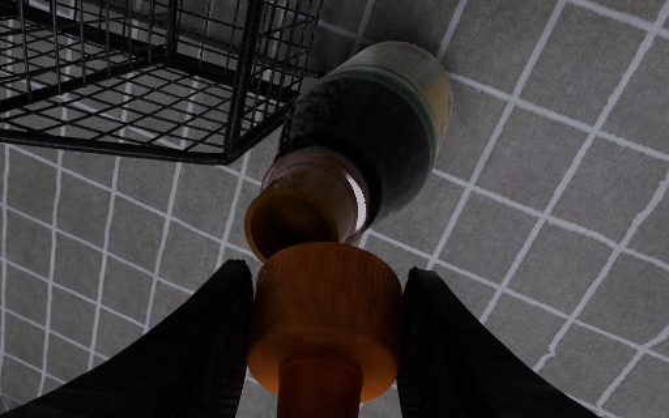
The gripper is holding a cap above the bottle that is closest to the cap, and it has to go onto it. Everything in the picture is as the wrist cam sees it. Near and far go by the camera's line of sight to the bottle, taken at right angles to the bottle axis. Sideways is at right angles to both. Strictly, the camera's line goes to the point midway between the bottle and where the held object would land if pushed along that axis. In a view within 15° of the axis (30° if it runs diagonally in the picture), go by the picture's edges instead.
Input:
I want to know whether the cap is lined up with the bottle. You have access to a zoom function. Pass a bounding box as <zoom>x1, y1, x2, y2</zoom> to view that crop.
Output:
<zoom>210, 68, 560, 418</zoom>
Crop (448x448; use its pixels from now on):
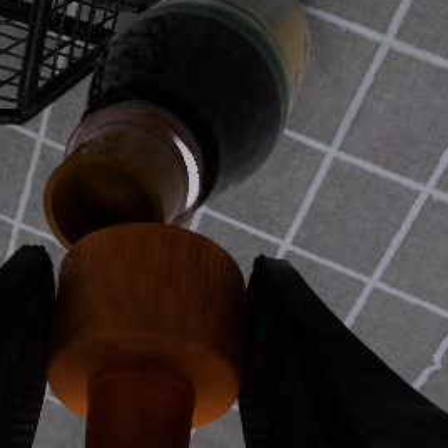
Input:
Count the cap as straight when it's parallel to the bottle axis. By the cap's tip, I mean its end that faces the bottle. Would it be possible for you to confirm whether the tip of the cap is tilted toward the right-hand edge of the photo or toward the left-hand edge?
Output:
It is tilted toward the left-hand edge.
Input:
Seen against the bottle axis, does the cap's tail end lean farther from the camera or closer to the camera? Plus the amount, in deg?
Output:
10.8° farther
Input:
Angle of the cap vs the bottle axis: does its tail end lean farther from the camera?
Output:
Yes
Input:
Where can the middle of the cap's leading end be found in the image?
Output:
(151, 284)
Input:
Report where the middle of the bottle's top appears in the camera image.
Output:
(102, 213)
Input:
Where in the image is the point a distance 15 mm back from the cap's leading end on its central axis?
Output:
(143, 361)
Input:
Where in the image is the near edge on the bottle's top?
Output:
(131, 164)
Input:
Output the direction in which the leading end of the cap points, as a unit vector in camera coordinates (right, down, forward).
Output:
[0.07, -0.68, 0.73]
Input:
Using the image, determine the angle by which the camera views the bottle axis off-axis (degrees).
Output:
33.9
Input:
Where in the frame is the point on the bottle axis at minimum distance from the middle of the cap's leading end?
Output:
(69, 255)
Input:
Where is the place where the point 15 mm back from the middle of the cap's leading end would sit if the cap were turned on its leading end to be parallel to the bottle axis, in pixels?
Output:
(123, 337)
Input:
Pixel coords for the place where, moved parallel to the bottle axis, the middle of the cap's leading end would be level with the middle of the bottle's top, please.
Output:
(175, 238)
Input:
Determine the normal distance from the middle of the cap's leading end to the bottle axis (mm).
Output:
15.2
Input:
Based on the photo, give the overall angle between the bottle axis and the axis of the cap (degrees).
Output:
21.2
